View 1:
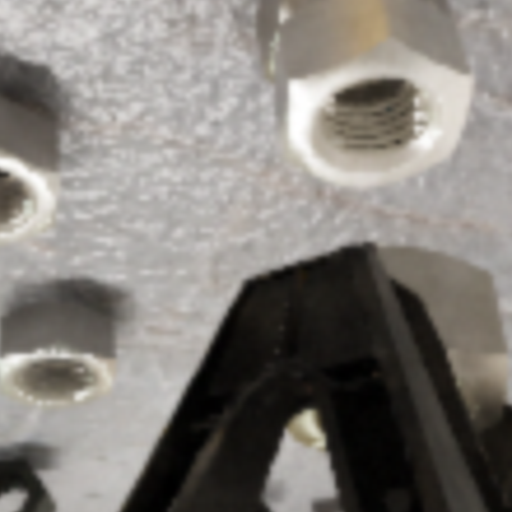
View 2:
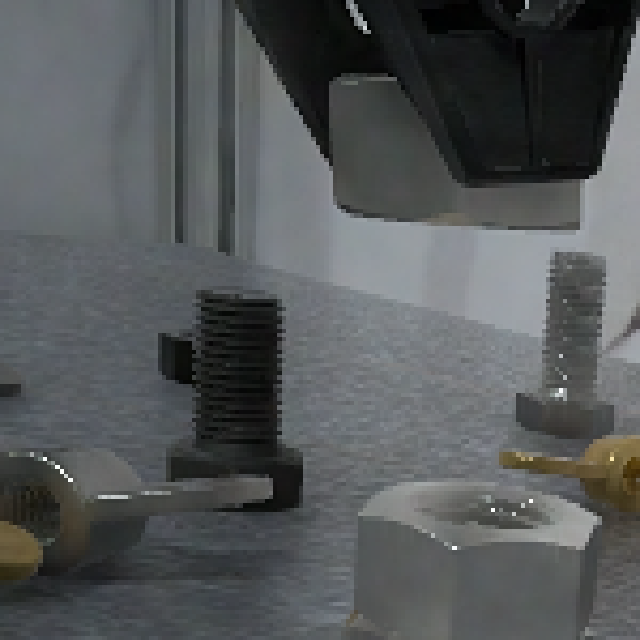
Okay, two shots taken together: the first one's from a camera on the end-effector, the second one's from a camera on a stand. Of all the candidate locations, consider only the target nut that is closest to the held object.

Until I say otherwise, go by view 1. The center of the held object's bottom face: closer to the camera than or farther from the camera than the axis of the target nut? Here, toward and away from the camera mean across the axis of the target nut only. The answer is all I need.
Closer
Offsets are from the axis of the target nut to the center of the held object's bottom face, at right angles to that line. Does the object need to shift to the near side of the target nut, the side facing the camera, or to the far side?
far
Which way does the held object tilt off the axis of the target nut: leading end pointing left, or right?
Right
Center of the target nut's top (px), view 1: x=377, y=126
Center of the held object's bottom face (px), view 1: x=384, y=310
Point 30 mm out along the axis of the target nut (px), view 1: x=423, y=318
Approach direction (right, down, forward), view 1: [-0.17, -0.85, 0.50]
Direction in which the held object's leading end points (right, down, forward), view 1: [-0.09, -0.85, 0.53]
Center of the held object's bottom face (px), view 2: x=464, y=222
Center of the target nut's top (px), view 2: x=487, y=505
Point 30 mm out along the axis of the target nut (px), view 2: x=507, y=223
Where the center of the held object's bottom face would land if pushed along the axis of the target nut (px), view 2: x=446, y=497
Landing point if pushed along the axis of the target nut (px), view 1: x=343, y=122
